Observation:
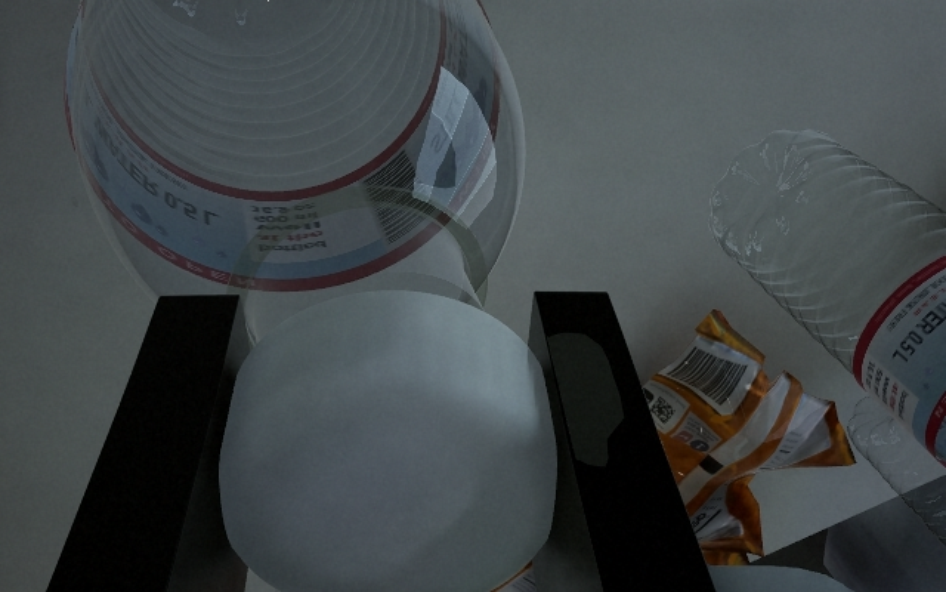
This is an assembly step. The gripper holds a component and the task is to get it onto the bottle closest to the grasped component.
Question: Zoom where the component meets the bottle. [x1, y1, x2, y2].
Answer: [70, 102, 560, 592]
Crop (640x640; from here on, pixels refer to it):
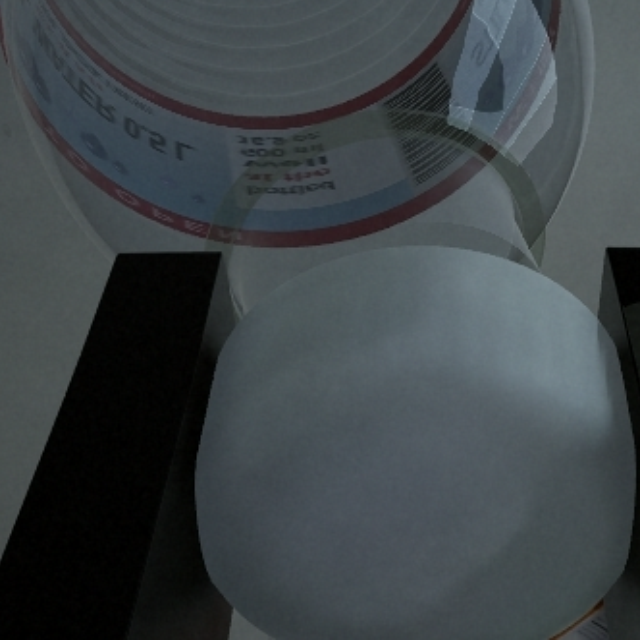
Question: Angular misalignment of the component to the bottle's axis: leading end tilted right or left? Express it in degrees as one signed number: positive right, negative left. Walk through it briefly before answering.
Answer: Leading end at (422, 411)
10 mm back along its center line: (421, 524)
If it were straight, that would be at (457, 525)
The difference has a component of 34.6 px left
At about 16.47 px/mm, that's 34.6 / 16.47 = 2.1 mm
Its rear end leans asin(2.1 / 10) = 12° that way, so its leading end points right
Answer: 12
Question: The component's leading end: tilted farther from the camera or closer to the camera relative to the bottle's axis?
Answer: farther
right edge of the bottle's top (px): (553, 301)
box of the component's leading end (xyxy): [212, 240, 625, 548]
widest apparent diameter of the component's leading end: 414 px
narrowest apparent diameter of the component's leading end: 307 px
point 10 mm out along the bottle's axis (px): (439, 447)
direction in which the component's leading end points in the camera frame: [-0.07, -0.57, 0.82]
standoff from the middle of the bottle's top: 6.2 mm
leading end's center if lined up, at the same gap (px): (426, 406)
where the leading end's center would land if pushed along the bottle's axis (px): (404, 352)
